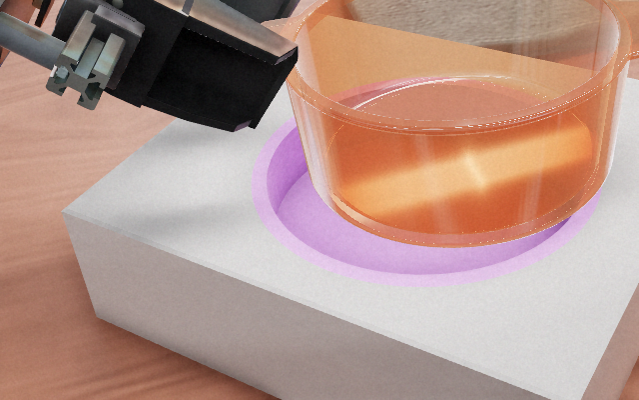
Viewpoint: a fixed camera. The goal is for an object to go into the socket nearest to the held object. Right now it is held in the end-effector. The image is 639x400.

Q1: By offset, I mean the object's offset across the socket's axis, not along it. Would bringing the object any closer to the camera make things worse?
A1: No
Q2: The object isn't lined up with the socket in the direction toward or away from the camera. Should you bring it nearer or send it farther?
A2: Nearer
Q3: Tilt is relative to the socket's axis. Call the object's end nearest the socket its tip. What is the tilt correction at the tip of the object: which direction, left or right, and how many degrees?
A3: Left, 2.2°
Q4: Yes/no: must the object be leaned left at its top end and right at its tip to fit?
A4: no
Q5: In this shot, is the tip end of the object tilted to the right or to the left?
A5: It's tilted to the right.
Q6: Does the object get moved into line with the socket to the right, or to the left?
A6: left
